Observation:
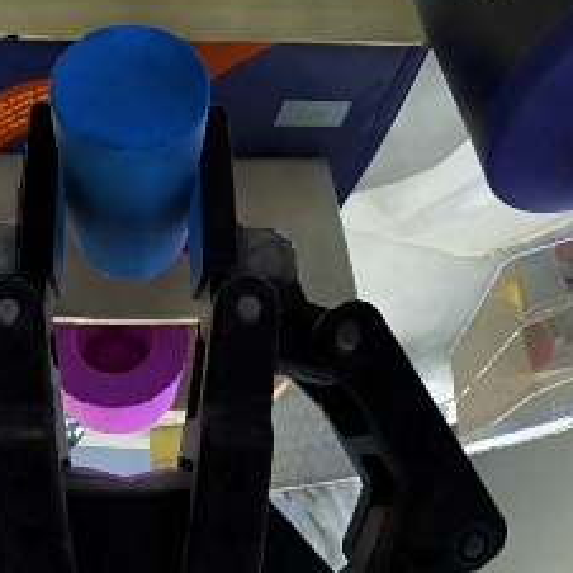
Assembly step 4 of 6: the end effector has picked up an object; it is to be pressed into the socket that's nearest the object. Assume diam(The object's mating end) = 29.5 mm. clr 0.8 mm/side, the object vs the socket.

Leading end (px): [130, 227]
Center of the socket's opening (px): [114, 337]
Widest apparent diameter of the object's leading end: 115 px
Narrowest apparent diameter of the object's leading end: 103 px
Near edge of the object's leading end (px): [131, 280]
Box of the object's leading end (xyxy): [72, 177, 187, 280]
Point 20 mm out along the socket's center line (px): [113, 320]
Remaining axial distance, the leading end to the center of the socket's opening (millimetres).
Unclear at this size: about 81 to 108 mm. A closer look would settle it.
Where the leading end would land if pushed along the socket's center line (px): [128, 348]
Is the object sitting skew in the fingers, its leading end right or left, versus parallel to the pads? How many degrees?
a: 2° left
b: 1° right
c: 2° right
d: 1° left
c
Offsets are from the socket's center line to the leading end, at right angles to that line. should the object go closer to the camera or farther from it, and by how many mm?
farther from the camera, 5 mm
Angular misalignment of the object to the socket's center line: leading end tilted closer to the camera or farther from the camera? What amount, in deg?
Farther, 3°
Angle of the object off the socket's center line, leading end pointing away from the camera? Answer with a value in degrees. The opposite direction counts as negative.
3
